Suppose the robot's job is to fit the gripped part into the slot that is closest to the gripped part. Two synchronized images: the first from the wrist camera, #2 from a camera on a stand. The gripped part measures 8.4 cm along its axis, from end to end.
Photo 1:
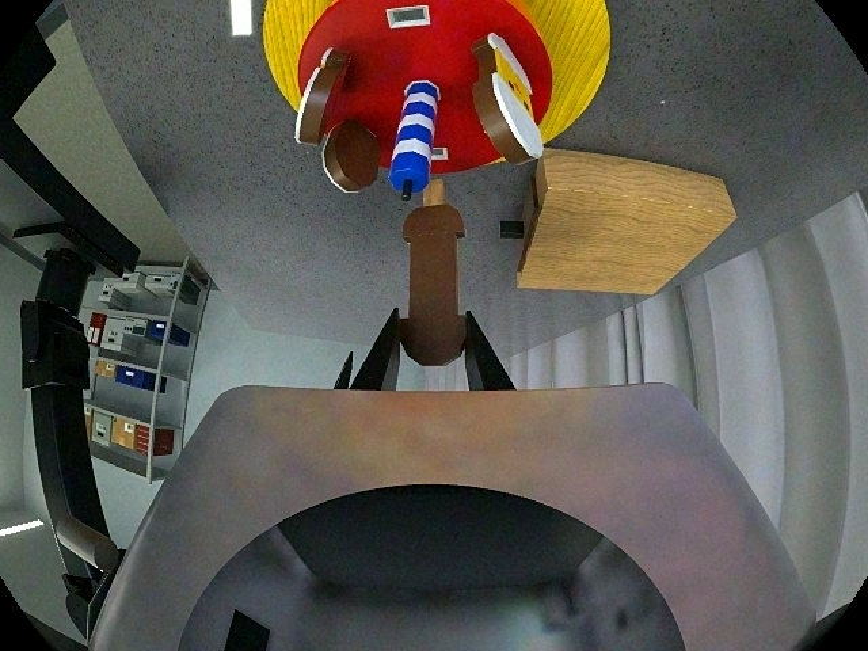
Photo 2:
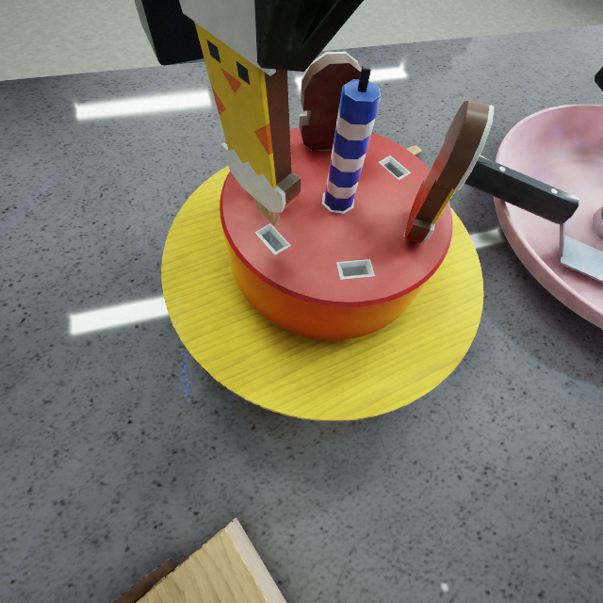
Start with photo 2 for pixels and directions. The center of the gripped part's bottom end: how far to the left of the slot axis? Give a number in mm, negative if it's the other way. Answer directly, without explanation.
1.3
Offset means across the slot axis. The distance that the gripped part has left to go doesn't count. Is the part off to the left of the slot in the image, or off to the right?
It's off to the left.
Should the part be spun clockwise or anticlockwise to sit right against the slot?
clockwise
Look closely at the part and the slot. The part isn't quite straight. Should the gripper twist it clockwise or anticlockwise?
clockwise
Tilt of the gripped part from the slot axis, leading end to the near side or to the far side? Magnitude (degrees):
far side, 6°
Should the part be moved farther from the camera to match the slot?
Yes
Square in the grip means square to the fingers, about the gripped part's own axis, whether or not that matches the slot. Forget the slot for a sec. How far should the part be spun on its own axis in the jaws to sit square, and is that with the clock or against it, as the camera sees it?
14 degrees with the clock
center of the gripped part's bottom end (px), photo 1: (434, 180)
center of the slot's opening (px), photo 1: (432, 154)
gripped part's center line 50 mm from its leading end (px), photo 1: (434, 282)
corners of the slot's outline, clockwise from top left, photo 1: (419, 150), (444, 149), (445, 158), (421, 158)
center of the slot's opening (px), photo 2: (272, 238)
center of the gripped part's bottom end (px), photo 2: (269, 219)
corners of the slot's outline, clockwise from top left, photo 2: (258, 232), (269, 226), (287, 245), (275, 252)
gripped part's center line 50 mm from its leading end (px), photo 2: (250, 100)
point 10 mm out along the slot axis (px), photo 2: (272, 223)
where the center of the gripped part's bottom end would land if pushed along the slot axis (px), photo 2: (269, 244)
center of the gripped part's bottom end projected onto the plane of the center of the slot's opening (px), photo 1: (435, 157)
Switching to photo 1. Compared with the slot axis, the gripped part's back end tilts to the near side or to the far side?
far side
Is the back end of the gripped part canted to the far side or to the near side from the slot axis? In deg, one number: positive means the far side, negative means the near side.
7
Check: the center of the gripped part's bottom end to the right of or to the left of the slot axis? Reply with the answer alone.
right
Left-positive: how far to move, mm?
1.7 mm
